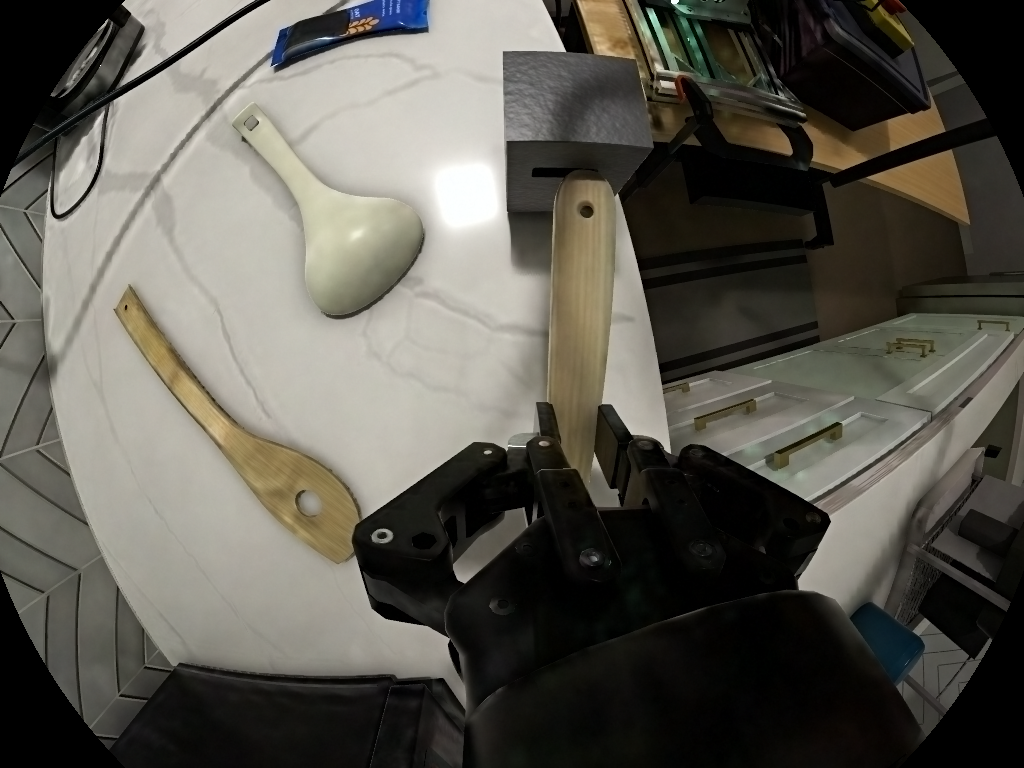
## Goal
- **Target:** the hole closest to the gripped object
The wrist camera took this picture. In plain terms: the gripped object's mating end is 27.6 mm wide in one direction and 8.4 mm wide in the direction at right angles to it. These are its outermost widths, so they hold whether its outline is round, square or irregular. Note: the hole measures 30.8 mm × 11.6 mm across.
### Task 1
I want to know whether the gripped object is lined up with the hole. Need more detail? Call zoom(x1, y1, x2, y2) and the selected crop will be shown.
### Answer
zoom(450, 140, 710, 400)
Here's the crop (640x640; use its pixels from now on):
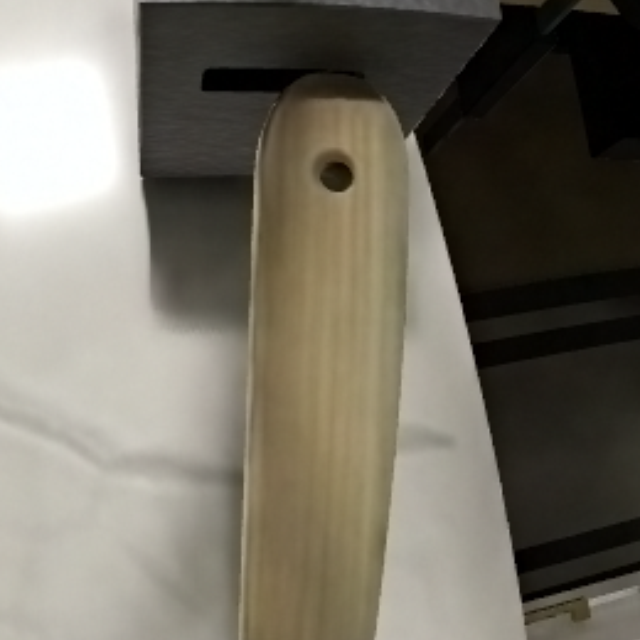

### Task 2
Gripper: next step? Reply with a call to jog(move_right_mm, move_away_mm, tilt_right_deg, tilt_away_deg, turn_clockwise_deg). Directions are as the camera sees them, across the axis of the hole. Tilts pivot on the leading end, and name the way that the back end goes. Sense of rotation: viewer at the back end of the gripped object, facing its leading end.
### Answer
jog(-9.9, 5.2, 6, -1, -1)

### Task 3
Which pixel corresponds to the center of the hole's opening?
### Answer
(282,80)

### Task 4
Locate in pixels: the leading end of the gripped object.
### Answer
(335,78)

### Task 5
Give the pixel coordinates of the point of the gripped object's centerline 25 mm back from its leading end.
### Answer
(330,202)

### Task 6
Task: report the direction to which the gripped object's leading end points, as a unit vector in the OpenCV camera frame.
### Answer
[0.07, -0.98, -0.16]

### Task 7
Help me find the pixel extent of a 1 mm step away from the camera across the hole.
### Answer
2.1

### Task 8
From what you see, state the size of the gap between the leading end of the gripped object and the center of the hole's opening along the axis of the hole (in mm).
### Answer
2.5

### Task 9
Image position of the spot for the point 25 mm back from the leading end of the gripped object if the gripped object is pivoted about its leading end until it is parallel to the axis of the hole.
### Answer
(345,202)

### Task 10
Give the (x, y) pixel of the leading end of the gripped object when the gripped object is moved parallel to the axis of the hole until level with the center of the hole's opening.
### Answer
(334,67)
